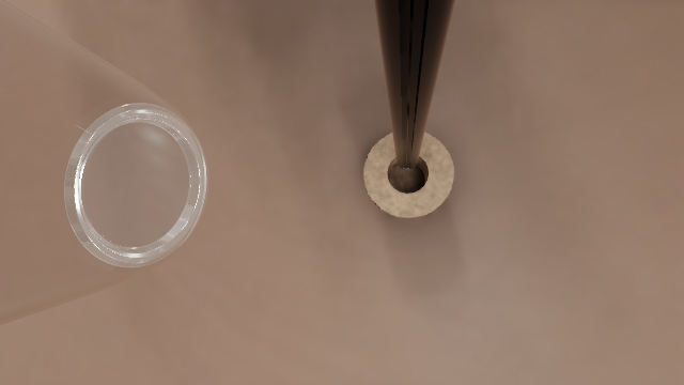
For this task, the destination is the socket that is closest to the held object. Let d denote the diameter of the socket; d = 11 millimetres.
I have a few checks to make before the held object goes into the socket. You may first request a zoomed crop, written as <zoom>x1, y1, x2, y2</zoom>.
<zoom>340, 100, 450, 210</zoom>
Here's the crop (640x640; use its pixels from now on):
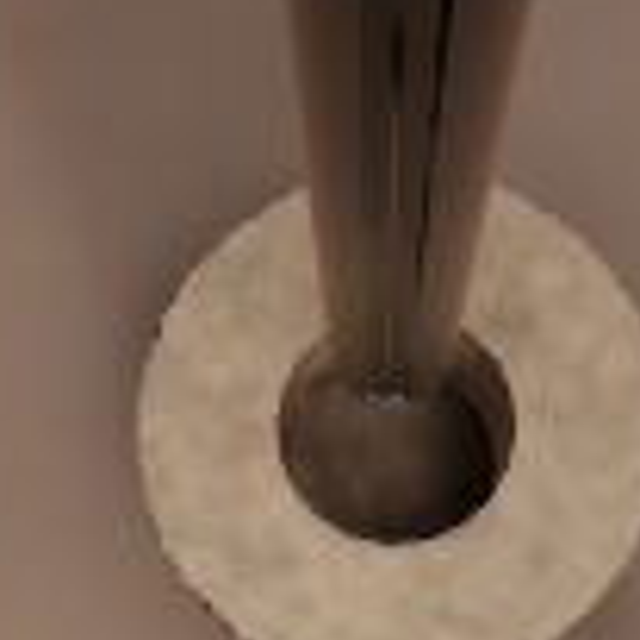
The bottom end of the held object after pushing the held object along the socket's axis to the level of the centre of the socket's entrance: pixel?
(390, 349)
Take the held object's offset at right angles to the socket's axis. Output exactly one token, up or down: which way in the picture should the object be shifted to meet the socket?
down
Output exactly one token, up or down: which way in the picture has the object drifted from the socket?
up
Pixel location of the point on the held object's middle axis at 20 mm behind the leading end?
(395, 243)
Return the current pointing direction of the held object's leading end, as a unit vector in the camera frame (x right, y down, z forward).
[0.19, 0.08, 0.98]
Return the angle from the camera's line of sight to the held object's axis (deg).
10
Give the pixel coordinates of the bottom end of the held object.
(391, 344)
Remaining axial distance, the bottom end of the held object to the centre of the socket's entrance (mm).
Unclear when looking along the axis: about 0 to 6 mm. A side view would help.
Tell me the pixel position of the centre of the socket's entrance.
(394, 426)
